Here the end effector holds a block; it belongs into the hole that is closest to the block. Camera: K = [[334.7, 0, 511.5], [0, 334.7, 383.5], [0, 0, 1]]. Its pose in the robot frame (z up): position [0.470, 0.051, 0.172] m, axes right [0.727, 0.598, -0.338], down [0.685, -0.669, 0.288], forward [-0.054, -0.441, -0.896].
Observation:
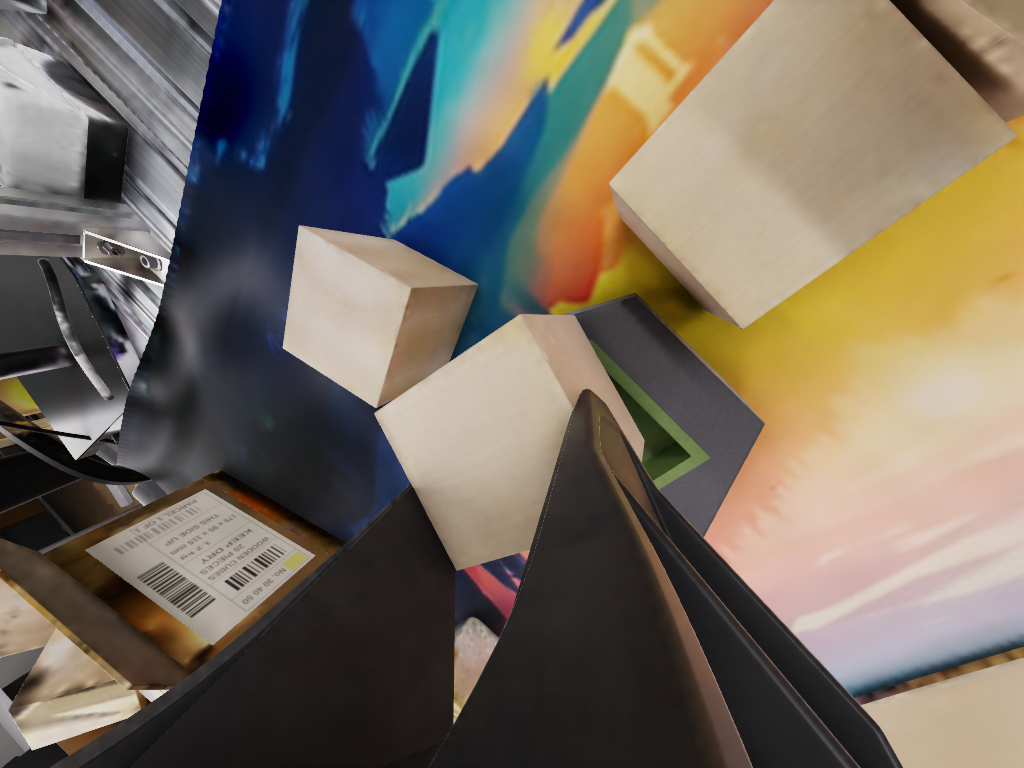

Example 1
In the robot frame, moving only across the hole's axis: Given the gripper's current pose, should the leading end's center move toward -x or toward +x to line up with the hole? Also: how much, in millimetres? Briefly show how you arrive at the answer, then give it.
Move to the right ≈ 22.5 mm, along [0.94, 0.34, 0.00]
Move away from the viewer ≈ 11.1 mm, along [0.34, -0.94, 0.00]
x: 22.5 × 0.94 + 11.1 × 0.34 = 24.9 mm
Final answer: 24.9 mm +x

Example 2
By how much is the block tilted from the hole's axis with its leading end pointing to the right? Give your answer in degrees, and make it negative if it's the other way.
6

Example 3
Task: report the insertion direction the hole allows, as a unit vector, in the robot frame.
[0.00, 0.00, -1.00]

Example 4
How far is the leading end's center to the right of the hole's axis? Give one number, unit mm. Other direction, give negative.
-22.5

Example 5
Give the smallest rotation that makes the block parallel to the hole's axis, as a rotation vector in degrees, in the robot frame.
[2, 7, 0]

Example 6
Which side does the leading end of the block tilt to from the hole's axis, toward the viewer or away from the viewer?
away

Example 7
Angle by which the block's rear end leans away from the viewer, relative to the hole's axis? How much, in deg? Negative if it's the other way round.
-4

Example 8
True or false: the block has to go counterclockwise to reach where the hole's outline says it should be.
True.

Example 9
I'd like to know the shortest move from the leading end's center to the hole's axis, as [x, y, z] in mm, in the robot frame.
[25.0, -2.8, 0.0]

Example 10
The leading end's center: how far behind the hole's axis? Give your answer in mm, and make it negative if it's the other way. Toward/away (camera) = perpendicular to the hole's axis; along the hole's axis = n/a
-11.1

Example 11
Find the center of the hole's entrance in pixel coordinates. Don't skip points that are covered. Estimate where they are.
(586, 447)

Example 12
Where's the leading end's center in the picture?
(546, 408)

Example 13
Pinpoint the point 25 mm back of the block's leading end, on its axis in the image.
(526, 425)

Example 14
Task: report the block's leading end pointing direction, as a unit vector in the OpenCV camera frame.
[0.40, -0.18, 0.90]

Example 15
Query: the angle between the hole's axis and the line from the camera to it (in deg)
28

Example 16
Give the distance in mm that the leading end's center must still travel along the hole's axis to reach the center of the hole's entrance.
4.9 mm

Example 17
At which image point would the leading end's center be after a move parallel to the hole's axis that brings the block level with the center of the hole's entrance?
(549, 404)

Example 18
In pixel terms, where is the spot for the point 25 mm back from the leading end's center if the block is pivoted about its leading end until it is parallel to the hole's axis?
(530, 432)
